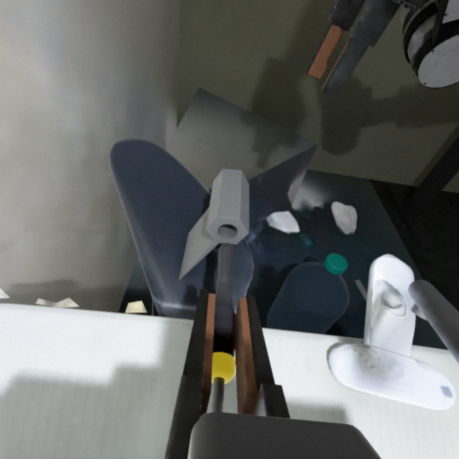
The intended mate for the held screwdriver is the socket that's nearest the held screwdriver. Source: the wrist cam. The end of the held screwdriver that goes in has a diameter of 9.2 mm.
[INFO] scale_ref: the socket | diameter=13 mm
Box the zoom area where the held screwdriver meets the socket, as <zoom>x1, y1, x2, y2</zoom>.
<zoom>170, 210, 270, 310</zoom>
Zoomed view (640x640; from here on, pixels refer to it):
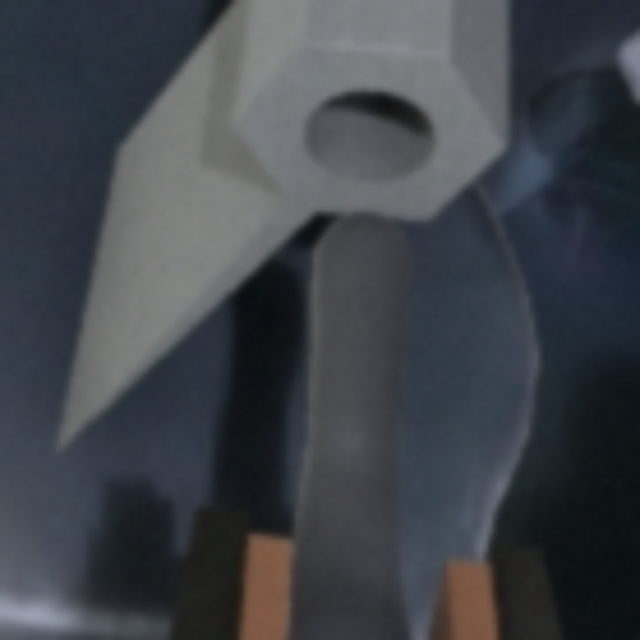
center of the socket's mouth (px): [369, 137]
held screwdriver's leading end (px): [365, 231]
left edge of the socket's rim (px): [303, 132]
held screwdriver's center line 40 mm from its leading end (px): [344, 580]
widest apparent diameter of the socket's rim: 133 px
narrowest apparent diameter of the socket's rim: 92 px
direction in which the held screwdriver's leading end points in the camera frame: [0.03, -0.62, 0.78]
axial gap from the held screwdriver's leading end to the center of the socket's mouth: 12 mm
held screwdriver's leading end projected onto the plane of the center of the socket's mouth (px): [372, 138]
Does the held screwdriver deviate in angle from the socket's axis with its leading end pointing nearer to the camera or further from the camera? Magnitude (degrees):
further, 7°
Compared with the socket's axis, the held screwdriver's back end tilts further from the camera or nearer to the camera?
nearer
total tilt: 7°
